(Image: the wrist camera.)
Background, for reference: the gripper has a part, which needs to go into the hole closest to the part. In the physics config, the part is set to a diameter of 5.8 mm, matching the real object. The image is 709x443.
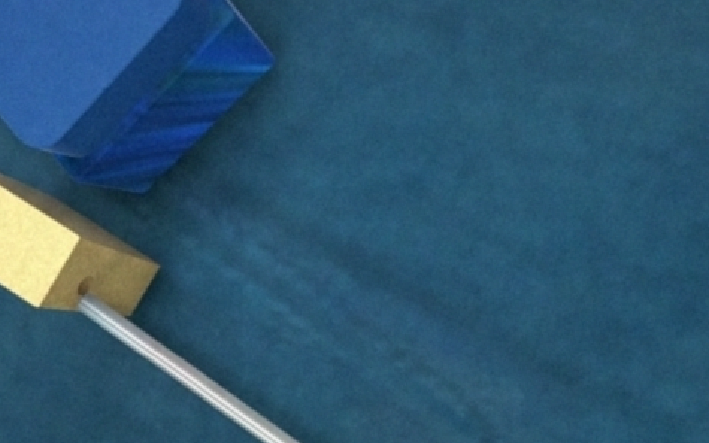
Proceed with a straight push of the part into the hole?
No. Tilt the part's rear end 3 degrees toward the top of the picture and 3 degrees away from the viewer, pivoting on its leading end. Shift the part 4.0 mm toward the top of the picture. Then push it straight in.
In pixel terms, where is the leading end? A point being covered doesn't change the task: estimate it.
[83, 300]
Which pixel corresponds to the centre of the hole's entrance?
[85, 285]
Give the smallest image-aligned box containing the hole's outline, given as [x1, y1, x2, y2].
[77, 275, 93, 295]
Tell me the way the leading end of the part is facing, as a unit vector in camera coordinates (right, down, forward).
[-0.82, -0.56, 0.12]
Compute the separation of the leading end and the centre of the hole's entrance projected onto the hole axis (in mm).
2.0
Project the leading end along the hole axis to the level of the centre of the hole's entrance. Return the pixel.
[77, 297]
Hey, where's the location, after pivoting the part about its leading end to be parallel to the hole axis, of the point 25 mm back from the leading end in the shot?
[153, 346]
